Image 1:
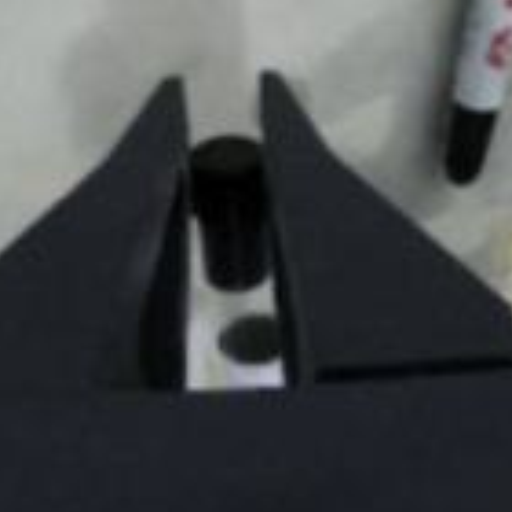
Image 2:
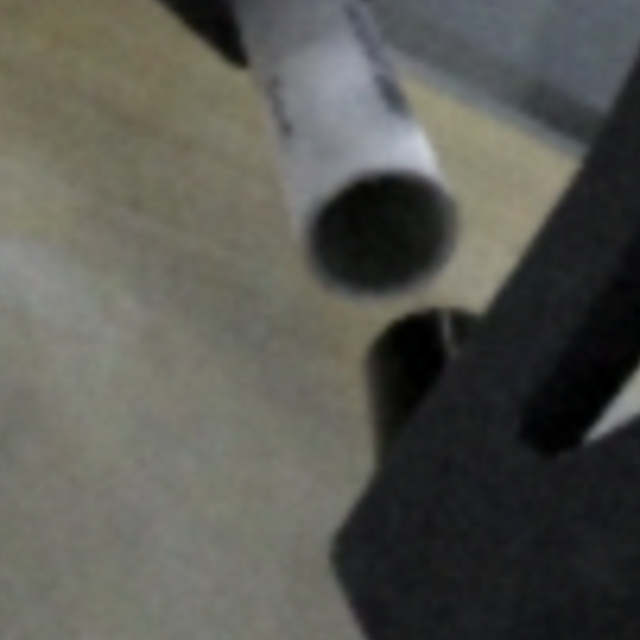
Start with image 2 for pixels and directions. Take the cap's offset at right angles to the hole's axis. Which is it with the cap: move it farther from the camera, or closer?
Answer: Move it closer to the camera, 1.9 mm.
